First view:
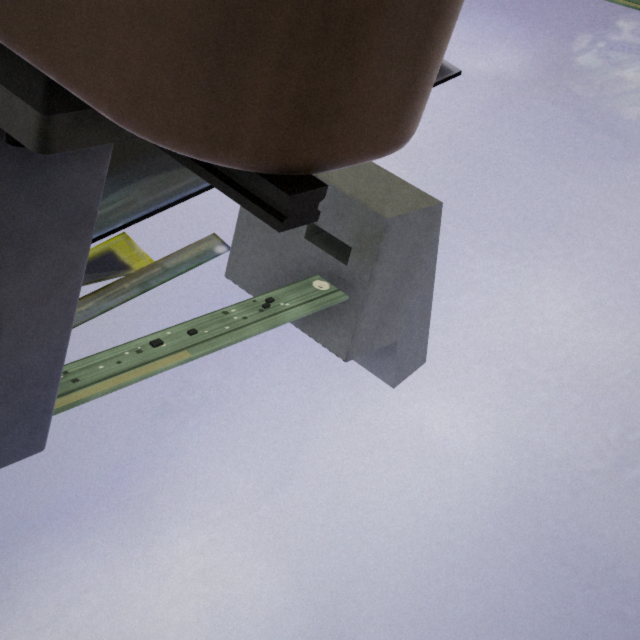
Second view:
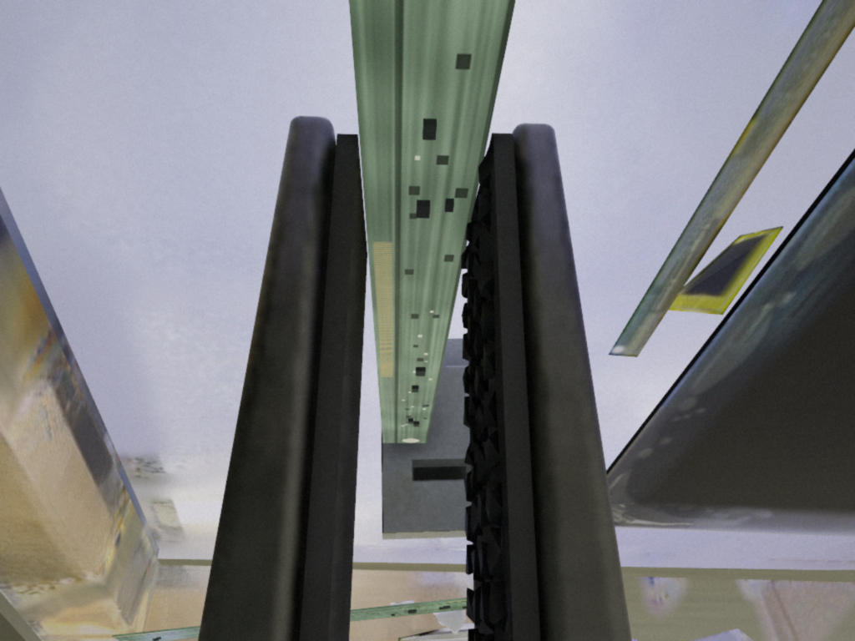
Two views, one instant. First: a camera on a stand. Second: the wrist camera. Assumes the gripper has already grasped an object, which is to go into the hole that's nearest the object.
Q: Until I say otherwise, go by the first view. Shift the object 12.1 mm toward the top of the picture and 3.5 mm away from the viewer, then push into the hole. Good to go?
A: Yes. It's already straight, so go ahead.
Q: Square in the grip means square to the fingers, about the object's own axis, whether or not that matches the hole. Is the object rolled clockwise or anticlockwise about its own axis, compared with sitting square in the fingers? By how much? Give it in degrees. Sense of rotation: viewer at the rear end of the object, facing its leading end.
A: 0.5° anticlockwise
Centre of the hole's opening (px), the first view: [327, 242]
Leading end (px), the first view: [332, 286]
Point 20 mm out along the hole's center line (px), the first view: [279, 256]
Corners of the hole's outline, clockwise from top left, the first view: [308, 220], [352, 247], [346, 265], [304, 238]
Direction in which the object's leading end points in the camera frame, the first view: [0.65, -0.26, 0.71]
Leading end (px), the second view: [404, 441]
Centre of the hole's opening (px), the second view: [442, 469]
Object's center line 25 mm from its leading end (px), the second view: [406, 418]
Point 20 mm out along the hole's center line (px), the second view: [448, 456]
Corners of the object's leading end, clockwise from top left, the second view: [382, 439], [426, 439], [426, 443], [382, 443]
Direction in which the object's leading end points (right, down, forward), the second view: [-0.05, 0.39, 0.92]
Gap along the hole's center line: 7.3 mm
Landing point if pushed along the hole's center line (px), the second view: [404, 446]
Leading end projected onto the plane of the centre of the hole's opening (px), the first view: [349, 281]
